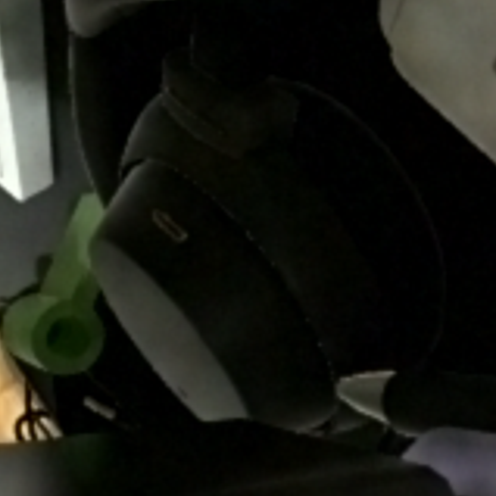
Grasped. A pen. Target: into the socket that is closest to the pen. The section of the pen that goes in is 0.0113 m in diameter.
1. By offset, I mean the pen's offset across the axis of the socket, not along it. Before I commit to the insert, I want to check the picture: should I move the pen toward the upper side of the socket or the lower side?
Move it toward the lower side in the picture.
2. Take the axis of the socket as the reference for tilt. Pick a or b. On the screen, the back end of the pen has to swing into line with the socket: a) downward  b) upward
a
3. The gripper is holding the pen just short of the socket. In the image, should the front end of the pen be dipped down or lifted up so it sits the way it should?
up
